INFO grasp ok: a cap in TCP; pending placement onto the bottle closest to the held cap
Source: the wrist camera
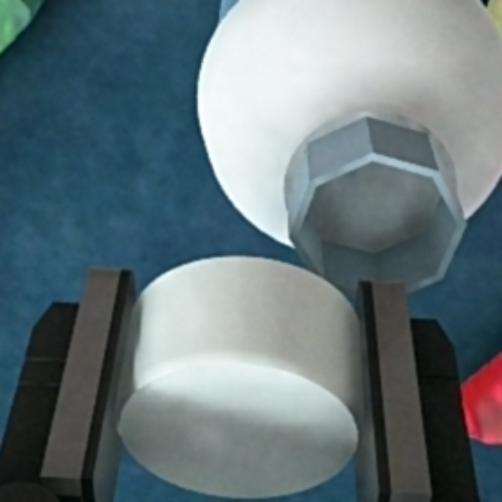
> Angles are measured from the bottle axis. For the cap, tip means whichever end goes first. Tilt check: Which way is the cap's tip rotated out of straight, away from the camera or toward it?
The tip is rotated 14.5° toward the camera.
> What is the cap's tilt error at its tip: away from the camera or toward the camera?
The tip is off by 14.5° toward the camera.
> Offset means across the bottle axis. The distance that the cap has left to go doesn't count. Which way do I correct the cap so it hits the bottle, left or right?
right
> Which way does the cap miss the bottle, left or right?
left
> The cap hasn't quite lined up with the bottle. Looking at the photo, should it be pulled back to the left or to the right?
It should be pulled back to the right.
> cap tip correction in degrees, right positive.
-2.8
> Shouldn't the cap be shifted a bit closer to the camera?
Yes
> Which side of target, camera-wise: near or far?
Far.
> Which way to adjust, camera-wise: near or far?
Near.
